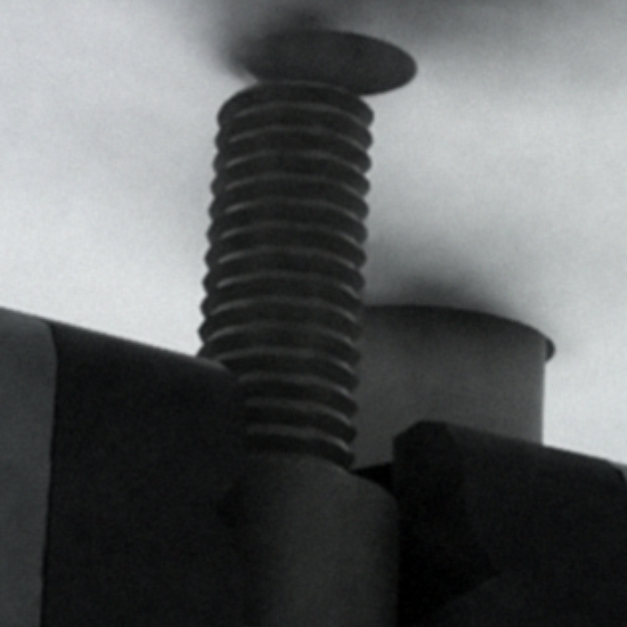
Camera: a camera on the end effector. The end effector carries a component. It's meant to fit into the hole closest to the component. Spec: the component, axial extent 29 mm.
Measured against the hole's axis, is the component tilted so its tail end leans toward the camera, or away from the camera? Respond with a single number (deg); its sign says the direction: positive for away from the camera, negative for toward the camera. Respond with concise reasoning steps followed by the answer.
Leading end at (295, 110)
20 mm back along its center line: (268, 487)
If it were straight, that would be at (267, 493)
The difference has a component of 6.0 px toward the camera
At about 4.79 px/mm, that's 6.0 / 4.79 = 1.3 mm
Its tail end leans asin(1.3 / 20) = 4° that way, so its leading end points away from the camera
Final answer: -4
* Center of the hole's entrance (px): (329, 66)
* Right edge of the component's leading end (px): (374, 116)
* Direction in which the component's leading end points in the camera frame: [0.09, -0.86, 0.50]
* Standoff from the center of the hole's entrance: 1.9 mm
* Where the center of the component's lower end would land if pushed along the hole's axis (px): (298, 75)
